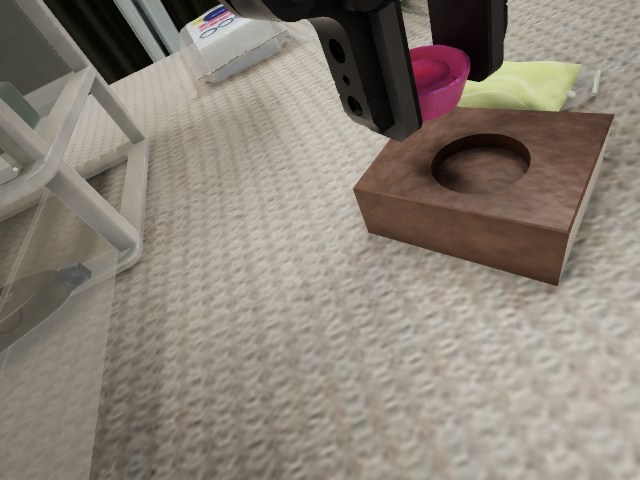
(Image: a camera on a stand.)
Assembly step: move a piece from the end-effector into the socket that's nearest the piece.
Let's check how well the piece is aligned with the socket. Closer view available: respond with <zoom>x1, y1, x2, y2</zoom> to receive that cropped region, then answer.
<zoom>310, 0, 590, 280</zoom>
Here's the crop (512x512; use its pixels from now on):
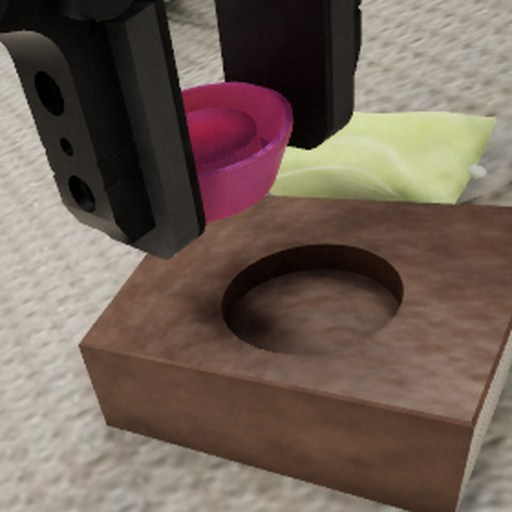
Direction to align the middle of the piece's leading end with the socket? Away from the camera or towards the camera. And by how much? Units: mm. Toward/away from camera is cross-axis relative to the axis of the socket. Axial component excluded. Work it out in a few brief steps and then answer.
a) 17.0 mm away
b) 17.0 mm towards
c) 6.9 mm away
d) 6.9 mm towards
Bottom at (204, 182), socket at (307, 295)
Gap along the axis ≈ 24.6 mm
Pushed straight in, it lands at (220, 287)
Its miss has a component of 21.6 px away from the camera
Scale that way ≈ 3.15 px/mm
Offset = 21.6 / 3.15 = 6.9 mm
Final answer: d
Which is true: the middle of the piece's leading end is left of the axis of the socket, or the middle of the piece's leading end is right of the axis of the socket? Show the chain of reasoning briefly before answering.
Bottom at (204, 182), socket at (307, 295)
Gap along the axis ≈ 24.6 mm
Pushed straight in, it lands at (220, 287)
Its miss has a component of 86.7 px left
Scale that way ≈ 5.28 px/mm
Offset = 86.7 / 5.28 = 16.4 mm
Final answer: Left
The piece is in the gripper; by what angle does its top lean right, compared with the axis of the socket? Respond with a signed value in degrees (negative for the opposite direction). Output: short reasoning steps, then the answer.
Bottom at (204, 182)
10 mm back along its center line: (200, 131)
If it were straight, that would be at (197, 130)
The difference has a component of 2.9 px right
At about 6.06 px/mm, that's 2.9 / 6.06 = 0.5 mm
Its top leans asin(0.5 / 10) = 3° that way, so its bottom points left
Final answer: 3
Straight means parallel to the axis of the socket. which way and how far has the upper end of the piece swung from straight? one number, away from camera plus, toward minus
-3°
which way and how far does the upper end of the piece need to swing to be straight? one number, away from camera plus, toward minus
+3°
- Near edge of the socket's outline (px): (316, 353)
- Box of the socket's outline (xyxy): [221, 244, 403, 354]
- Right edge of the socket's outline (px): (402, 282)
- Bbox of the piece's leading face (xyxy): [134, 142, 279, 225]
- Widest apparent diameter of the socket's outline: 183 px
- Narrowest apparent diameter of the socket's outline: 108 px
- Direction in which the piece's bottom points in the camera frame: [0.29, 0.60, 0.75]
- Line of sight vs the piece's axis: 57°
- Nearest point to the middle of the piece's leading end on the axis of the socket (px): (304, 182)
